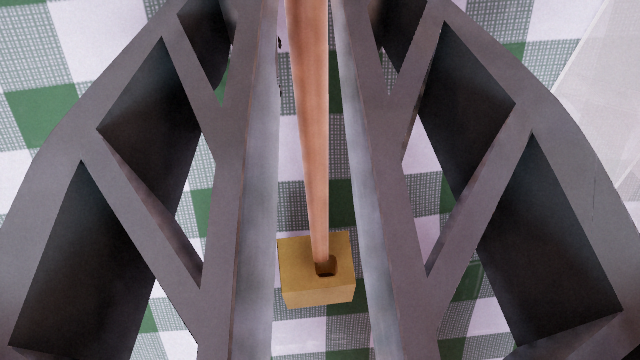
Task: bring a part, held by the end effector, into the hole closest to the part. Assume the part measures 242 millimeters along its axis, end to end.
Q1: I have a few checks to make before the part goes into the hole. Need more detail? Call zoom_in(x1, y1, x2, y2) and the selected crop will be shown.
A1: zoom_in(250, 220, 350, 320)
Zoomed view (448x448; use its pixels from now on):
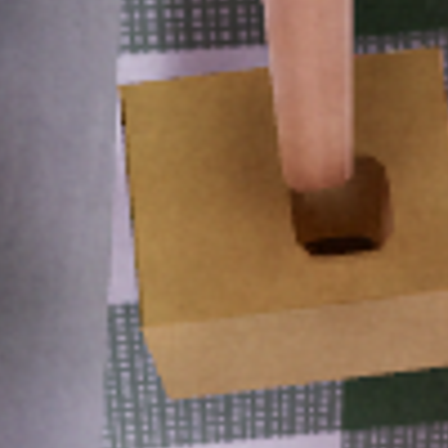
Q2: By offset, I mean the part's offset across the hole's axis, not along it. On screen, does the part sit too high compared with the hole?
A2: Yes
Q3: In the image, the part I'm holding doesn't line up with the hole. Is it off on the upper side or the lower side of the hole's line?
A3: upper
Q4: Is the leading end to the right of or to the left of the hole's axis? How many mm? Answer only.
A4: 2.2 mm left
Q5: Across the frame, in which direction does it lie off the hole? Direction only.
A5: left
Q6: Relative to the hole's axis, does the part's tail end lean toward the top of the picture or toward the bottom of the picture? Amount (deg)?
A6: 0.0°
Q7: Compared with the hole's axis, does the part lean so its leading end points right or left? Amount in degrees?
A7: 0.3° right
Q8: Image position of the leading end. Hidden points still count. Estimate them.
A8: (315, 158)
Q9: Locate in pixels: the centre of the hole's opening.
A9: (341, 205)
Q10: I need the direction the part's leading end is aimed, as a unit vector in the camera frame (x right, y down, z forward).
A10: [0.02, 0.37, 0.93]
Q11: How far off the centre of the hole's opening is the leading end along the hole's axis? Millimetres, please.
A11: Hard to tell from nearly end-on: about 0 to 10 mm. A side view would settle it.
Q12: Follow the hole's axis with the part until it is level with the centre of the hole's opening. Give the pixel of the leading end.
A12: (316, 166)
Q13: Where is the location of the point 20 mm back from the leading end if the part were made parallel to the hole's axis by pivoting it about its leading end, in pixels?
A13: (313, 95)
